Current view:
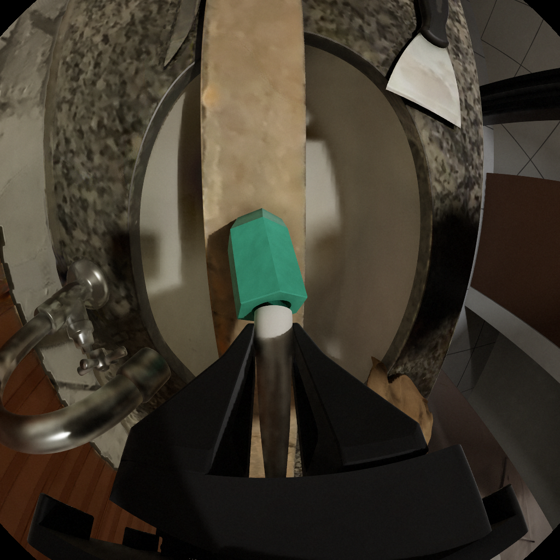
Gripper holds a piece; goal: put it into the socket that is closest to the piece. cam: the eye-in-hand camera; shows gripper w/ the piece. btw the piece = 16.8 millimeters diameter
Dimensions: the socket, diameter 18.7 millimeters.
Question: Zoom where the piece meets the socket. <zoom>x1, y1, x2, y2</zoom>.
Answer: <zoom>180, 270, 360, 450</zoom>
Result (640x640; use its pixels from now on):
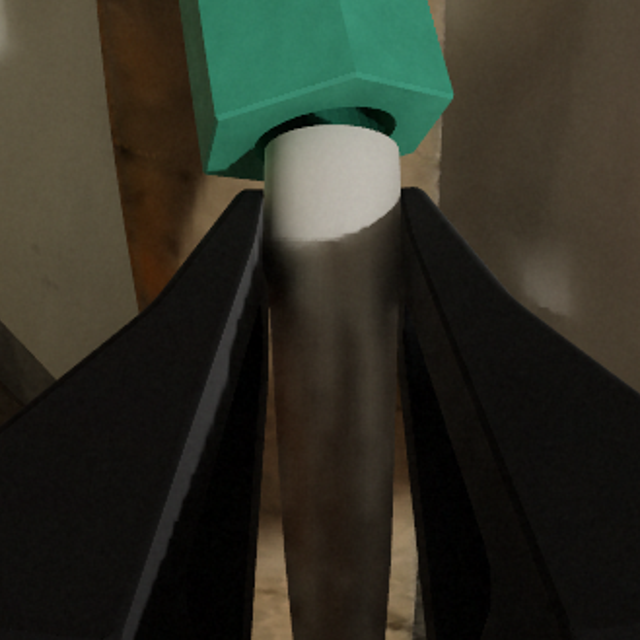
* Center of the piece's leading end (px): (331,154)
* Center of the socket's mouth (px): (325,138)
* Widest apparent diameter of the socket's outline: 145 px
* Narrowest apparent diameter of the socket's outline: 53 px
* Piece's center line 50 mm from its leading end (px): (338,566)
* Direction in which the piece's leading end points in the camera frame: [-0.02, -0.85, 0.53]
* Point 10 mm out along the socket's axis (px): (340,211)
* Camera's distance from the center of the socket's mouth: 11.7 cm
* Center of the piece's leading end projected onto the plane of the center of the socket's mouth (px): (327,131)
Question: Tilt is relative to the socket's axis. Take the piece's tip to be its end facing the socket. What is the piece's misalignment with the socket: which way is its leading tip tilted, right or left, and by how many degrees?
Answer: Right, 10 degrees
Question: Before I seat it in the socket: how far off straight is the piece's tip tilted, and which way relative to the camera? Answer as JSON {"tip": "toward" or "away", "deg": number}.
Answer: {"tip": "away", "deg": 4}
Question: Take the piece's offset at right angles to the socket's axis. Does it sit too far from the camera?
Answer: No.
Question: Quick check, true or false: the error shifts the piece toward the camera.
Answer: True
